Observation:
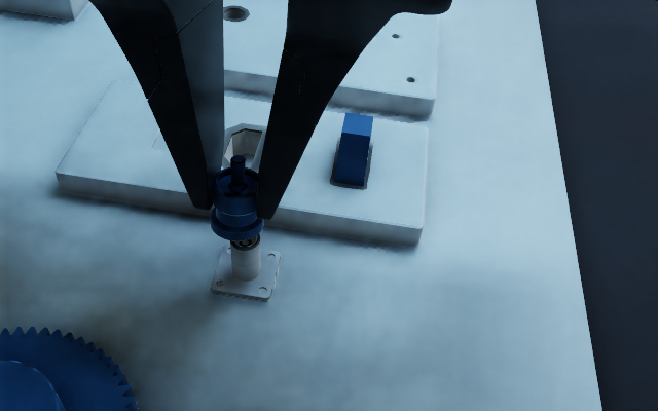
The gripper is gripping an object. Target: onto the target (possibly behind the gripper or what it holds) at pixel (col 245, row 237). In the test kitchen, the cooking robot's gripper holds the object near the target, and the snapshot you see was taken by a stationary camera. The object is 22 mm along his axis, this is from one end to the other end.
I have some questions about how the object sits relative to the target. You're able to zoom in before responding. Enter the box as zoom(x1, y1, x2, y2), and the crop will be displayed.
zoom(170, 120, 300, 250)
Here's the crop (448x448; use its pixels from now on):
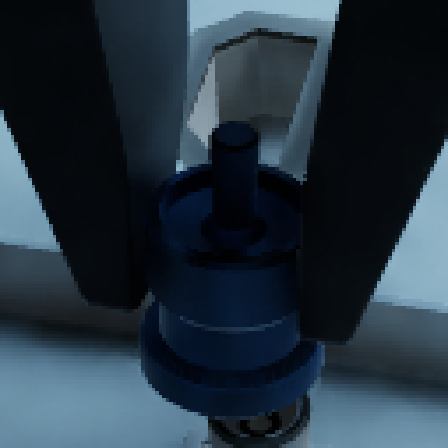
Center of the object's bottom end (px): x=231, y=359
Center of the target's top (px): x=258, y=405
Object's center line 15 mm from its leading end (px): x=233, y=212
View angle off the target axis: 39.5°
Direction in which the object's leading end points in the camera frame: [-0.10, 0.76, 0.64]
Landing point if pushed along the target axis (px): x=232, y=374
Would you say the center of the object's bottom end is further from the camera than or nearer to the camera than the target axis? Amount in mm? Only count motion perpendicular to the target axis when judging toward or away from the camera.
3.3 mm further
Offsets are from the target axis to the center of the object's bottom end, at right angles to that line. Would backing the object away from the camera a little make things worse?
Yes
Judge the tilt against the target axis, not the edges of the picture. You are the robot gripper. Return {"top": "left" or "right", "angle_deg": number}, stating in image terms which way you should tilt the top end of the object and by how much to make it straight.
{"top": "left", "angle_deg": 2.7}
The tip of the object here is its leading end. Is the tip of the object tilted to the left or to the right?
The tip is tilted to the left.
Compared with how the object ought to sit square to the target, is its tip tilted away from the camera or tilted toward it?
Toward it
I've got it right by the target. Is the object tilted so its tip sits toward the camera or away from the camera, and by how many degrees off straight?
Tip toward the camera, 7.4°
